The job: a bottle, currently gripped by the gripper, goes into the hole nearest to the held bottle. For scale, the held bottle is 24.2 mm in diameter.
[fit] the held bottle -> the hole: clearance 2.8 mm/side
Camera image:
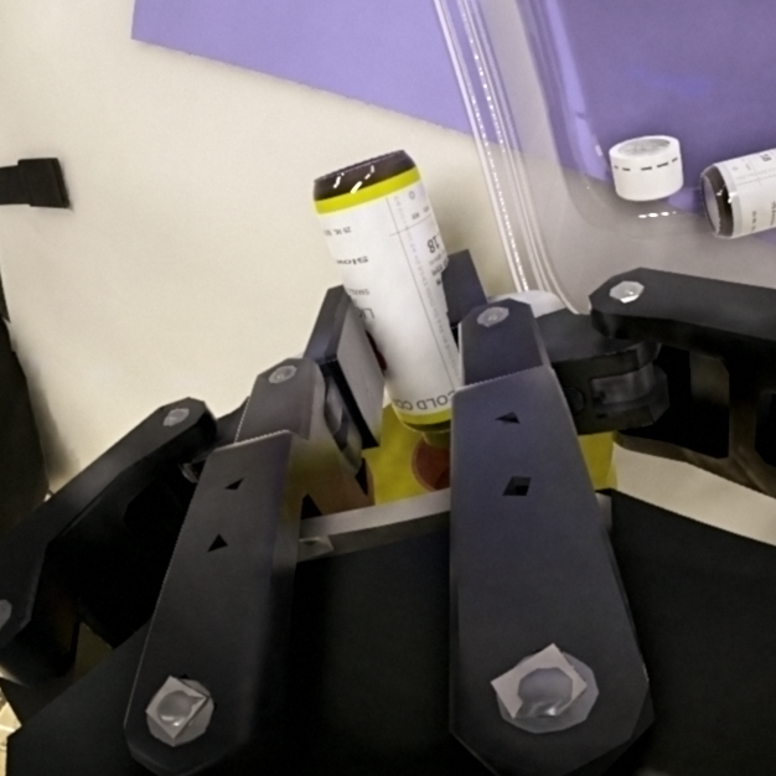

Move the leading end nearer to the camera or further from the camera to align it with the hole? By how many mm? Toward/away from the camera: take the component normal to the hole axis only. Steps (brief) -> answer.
Leading end at [453, 428], hole at [469, 450]
Gap along the axis ≈ 10.0 mm
Pushed straight in, it lands at [463, 453]
Its miss has a component of 0.6 px nearer to the camera
Scale that way ≈ 2.55 px/mm
Offset = 0.6 / 2.55 = 0.2 mm
Answer: 0.2 mm further
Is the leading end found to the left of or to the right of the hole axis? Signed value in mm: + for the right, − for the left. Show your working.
Leading end at [453, 428], hole at [469, 450]
Gap along the axis ≈ 10.0 mm
Pushed straight in, it lands at [463, 453]
Its miss has a component of 6.7 px to the left
Scale that way ≈ 3.75 px/mm
Offset = 6.7 / 3.75 = 1.8 mm
Answer: -1.8
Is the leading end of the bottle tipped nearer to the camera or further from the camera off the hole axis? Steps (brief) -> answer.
If it were straight, the bottle would be seen about 48° from end-on
It's seen about 56° from end-on
Its tail end leans 56 - 48 = 8° further from the camera, so its leading end points nearer to the camera
Answer: nearer
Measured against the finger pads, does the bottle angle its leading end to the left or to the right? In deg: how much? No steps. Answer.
0°
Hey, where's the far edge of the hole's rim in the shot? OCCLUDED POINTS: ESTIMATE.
[457, 417]
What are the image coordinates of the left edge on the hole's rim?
[416, 468]
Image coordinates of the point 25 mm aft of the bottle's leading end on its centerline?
[423, 346]
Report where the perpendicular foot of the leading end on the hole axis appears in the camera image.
[460, 425]
